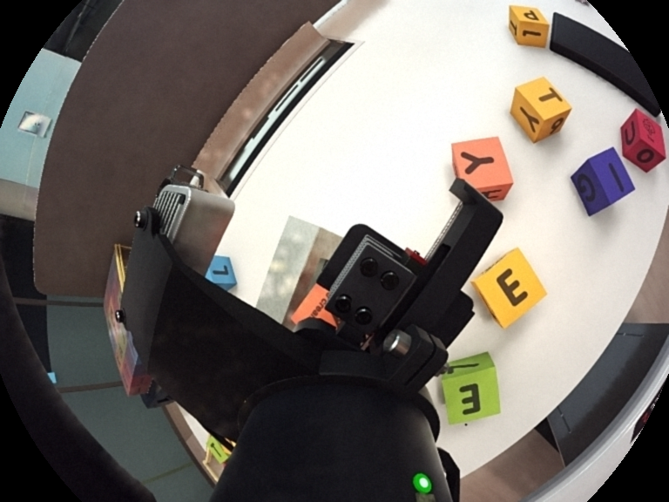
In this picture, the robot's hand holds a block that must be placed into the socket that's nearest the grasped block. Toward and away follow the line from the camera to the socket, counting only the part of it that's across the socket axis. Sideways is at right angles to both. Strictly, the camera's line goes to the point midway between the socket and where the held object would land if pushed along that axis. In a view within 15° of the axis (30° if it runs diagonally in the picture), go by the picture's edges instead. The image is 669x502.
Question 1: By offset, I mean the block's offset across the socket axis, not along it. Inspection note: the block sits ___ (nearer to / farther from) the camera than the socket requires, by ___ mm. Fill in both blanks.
Nearer to, 21.1 mm
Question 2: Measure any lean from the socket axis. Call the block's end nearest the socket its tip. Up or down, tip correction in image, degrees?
Down 14°
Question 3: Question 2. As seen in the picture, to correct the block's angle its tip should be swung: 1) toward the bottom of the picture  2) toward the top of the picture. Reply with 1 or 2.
1
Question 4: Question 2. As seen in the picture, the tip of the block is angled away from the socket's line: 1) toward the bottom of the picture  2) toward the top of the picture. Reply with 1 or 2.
2
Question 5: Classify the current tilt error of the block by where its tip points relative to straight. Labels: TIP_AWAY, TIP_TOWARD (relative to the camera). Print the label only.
TIP_AWAY
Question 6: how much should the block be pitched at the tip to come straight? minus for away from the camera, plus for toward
+2°
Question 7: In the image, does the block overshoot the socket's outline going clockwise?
Yes.
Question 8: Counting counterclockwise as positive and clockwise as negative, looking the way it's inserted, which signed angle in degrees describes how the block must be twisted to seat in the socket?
5°
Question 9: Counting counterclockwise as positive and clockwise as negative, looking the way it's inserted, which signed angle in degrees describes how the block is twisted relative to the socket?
-5°
